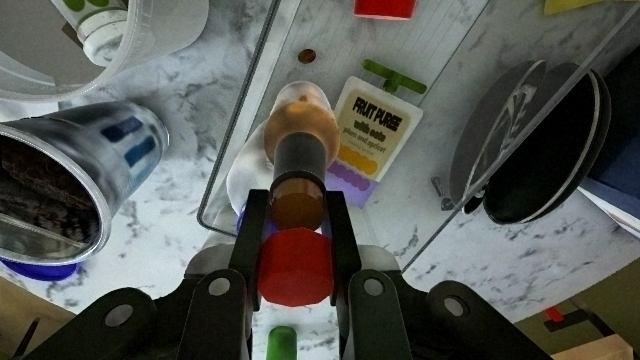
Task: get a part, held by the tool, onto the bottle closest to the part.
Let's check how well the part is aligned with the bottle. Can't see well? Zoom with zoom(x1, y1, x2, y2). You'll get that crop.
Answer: zoom(220, 160, 380, 320)
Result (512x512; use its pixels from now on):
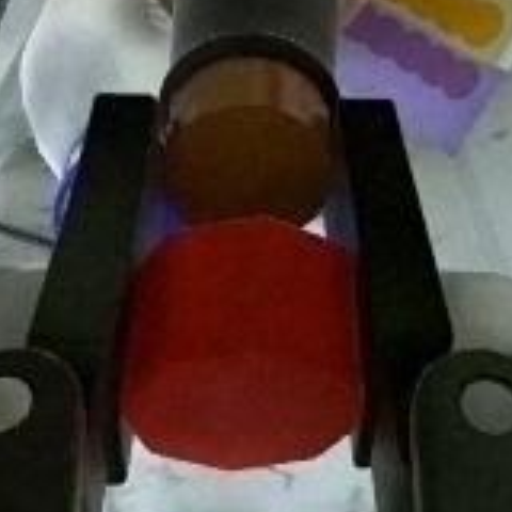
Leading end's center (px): (247, 289)
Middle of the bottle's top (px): (247, 178)
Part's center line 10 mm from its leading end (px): (246, 377)
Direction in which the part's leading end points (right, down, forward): [-0.06, -0.64, 0.76]
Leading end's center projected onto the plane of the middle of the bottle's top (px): (249, 210)
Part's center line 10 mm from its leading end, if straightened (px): (246, 365)
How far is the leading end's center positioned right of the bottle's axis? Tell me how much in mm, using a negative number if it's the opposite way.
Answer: +0.3
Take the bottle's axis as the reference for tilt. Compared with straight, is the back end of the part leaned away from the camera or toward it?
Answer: Away from the camera
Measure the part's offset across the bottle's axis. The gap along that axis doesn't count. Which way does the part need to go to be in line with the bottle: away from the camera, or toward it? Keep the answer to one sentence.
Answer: It needs to go toward the camera.
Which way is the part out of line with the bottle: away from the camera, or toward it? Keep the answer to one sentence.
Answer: It is out of line away from the camera.
